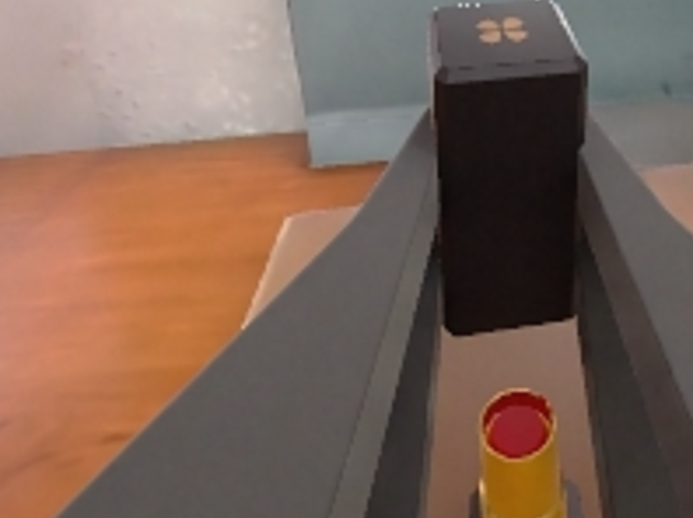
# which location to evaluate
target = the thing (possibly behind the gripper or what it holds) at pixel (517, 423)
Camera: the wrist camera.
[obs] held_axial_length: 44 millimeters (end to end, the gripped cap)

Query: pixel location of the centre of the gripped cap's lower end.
[503, 270]
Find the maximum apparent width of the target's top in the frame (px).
78 px
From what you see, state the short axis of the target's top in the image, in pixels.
70 px
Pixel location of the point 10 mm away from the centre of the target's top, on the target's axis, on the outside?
[512, 370]
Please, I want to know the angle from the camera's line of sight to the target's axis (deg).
44°
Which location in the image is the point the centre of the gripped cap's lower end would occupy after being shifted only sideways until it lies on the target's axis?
[504, 268]
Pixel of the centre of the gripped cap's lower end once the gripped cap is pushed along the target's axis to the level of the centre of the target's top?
[516, 425]
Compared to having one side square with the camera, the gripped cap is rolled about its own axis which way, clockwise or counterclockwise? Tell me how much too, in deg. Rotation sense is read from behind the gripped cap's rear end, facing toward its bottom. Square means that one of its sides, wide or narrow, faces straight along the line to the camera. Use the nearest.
Counterclockwise, 8°
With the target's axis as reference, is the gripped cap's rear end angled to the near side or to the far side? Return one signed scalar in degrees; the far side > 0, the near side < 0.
-11
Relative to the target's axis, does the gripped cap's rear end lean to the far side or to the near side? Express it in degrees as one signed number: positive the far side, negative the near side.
-11
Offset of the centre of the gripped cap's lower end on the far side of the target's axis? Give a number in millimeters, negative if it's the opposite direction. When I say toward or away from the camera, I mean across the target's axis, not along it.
0
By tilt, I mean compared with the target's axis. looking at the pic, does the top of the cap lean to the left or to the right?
right
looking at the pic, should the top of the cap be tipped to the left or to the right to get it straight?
left
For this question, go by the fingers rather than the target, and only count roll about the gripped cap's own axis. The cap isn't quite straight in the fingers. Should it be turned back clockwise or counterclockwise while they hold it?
It should be turned back clockwise, 8 degrees.
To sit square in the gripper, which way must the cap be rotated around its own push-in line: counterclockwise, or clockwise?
It must be rotated clockwise, by 8 degrees.
